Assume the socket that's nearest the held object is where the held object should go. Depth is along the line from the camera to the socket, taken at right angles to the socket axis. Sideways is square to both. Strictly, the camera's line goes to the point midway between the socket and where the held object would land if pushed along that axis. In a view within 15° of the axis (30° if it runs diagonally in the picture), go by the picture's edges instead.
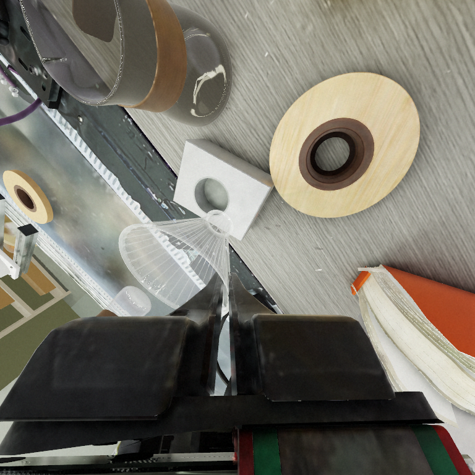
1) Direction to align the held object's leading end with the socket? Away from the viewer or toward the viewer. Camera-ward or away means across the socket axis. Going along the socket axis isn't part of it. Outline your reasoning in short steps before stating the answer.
Leading end at (219, 223), socket at (210, 197)
Gap along the axis ≈ 30.5 mm
Pushed straight in, it lands at (230, 213)
Its miss has a component of 6.7 px toward the viewer
Scale that way ≈ 0.7 px/mm
Offset = 6.7 / 0.7 = 9.6 mm
=> Away

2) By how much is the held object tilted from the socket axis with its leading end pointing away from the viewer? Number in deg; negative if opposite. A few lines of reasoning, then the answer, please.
If it were straight, the held object would be seen about 36° from end-on
It's seen about 43° from end-on
Its tail end leans 43 - 36 = 7° away from the viewer, so its leading end points toward the viewer
=> -7

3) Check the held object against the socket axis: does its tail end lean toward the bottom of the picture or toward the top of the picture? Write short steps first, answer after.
Leading end at (219, 223)
50 mm back along its center line: (194, 253)
If it were straight, that would be at (194, 246)
The difference has a component of 5.5 px toward the bottom of the picture
At about 1.16 px/mm, that's 5.5 / 1.16 = 4.7 mm
Its tail end leans asin(4.7 / 50) = 5° that way, so its leading end points toward the top of the picture
=> Down
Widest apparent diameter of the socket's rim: 39 px
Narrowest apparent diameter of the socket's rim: 31 px
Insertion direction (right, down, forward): [0.35, -0.46, 0.81]
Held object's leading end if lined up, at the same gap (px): (197, 205)
